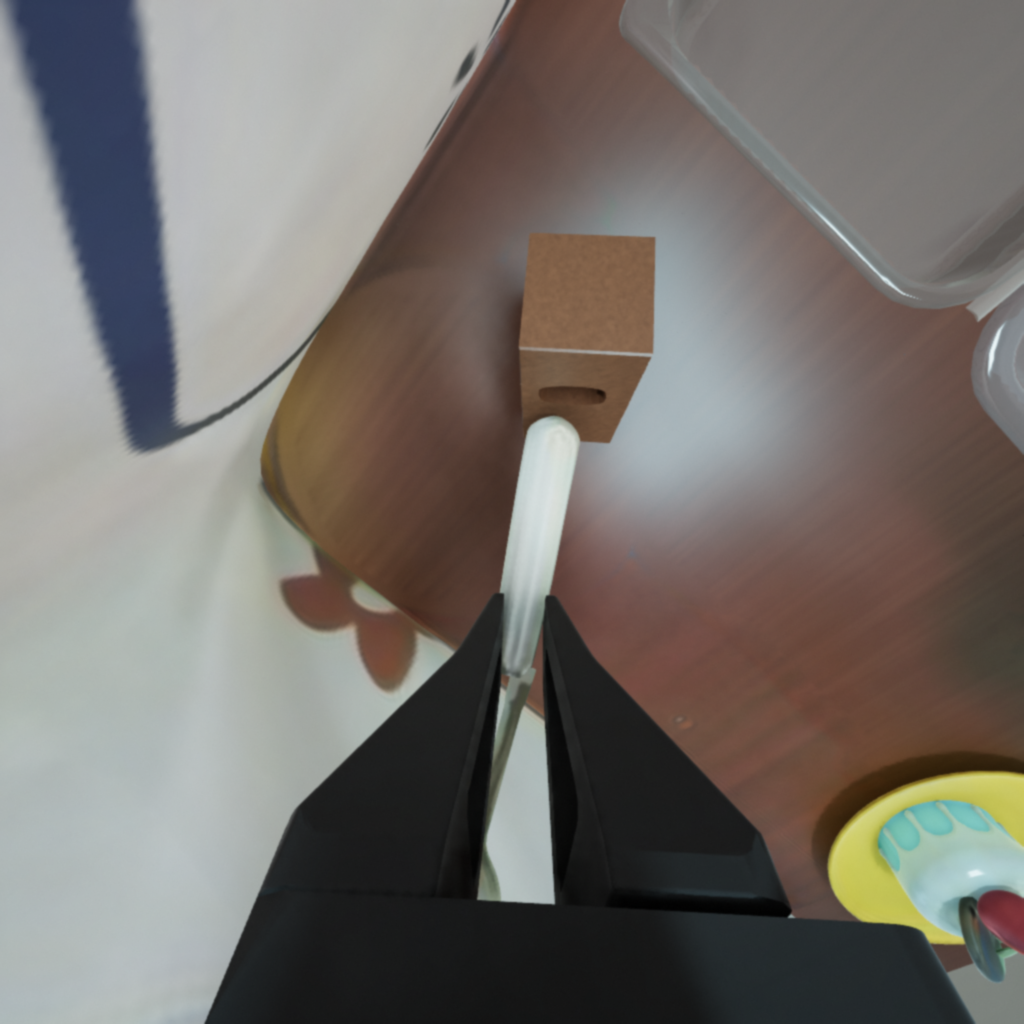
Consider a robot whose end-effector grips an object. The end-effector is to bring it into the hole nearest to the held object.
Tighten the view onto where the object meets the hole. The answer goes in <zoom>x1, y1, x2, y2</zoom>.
<zoom>420, 300, 720, 600</zoom>
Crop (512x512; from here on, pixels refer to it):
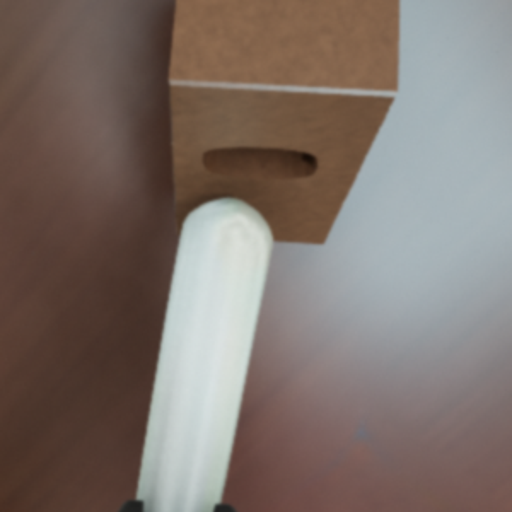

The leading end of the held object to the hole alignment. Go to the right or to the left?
right

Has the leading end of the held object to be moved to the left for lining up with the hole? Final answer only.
no

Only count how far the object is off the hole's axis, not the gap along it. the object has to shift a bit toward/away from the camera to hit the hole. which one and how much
toward, 9.3 mm
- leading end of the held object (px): (233, 202)
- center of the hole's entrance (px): (259, 163)
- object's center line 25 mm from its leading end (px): (209, 325)
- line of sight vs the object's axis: 64.5 degrees
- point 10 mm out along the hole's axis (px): (256, 215)
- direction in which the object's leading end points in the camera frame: [0.20, -0.96, 0.21]
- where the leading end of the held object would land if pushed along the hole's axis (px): (234, 186)
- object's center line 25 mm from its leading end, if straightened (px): (224, 327)
